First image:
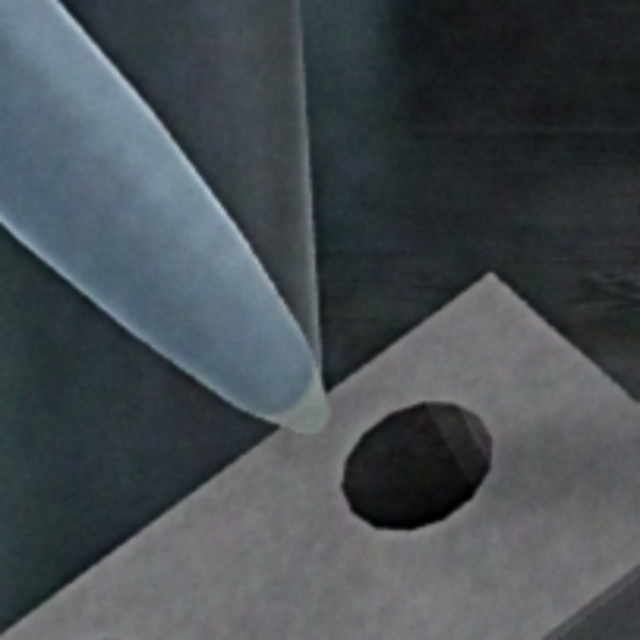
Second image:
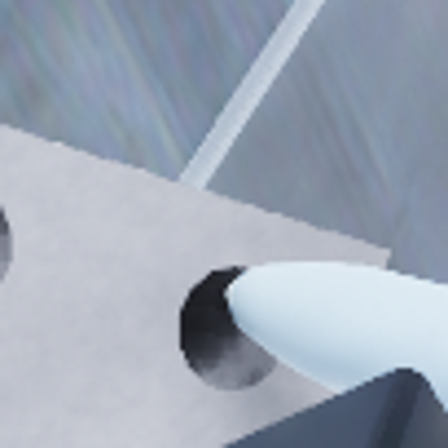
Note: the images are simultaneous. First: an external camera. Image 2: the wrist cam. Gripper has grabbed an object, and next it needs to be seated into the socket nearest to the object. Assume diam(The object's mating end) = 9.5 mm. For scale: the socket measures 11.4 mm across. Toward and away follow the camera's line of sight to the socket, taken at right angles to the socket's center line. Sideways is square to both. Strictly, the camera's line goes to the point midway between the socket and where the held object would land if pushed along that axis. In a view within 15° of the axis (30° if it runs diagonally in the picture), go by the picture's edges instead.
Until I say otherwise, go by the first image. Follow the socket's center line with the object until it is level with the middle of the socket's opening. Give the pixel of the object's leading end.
(352, 480)
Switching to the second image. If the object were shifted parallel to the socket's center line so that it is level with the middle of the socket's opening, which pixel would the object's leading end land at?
(201, 290)
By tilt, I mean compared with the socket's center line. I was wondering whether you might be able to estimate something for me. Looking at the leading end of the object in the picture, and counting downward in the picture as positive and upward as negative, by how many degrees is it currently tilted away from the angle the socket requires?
-4°
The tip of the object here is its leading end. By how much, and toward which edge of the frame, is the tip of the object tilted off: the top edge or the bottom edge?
4° toward the top edge
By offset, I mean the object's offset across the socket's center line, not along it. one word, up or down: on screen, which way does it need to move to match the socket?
down
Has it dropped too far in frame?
No
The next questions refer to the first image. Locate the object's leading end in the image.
(313, 418)
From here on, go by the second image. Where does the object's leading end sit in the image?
(239, 294)
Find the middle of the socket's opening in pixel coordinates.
(233, 328)
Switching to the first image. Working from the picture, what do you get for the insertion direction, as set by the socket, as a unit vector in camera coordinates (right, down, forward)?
[0.37, 0.62, 0.69]
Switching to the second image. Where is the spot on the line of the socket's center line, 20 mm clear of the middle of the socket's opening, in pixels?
(342, 343)
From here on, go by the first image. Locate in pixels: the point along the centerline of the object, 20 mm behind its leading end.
(170, 265)
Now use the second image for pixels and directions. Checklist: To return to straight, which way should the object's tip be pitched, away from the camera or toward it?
The tip should be pitched 8° toward the camera.
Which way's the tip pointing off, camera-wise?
Away from the camera.
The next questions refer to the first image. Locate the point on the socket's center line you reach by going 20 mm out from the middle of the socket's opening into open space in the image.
(309, 281)
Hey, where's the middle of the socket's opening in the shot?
(416, 465)
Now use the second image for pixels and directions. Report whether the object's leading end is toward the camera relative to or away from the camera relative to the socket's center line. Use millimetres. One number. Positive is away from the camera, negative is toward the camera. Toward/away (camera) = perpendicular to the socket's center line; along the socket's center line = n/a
-3.7
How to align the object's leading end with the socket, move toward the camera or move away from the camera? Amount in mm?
away, 3.7 mm
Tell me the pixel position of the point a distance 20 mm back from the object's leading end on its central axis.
(319, 318)
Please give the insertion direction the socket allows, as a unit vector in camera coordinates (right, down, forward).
[-0.56, -0.11, 0.82]
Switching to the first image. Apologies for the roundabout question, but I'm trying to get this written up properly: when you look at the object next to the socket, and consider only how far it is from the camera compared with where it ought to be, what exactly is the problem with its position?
It's too far from the camera
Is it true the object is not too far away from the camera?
No
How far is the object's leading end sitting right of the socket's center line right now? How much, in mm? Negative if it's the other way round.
-4.5
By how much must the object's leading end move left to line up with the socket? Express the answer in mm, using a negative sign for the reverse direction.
-4.5
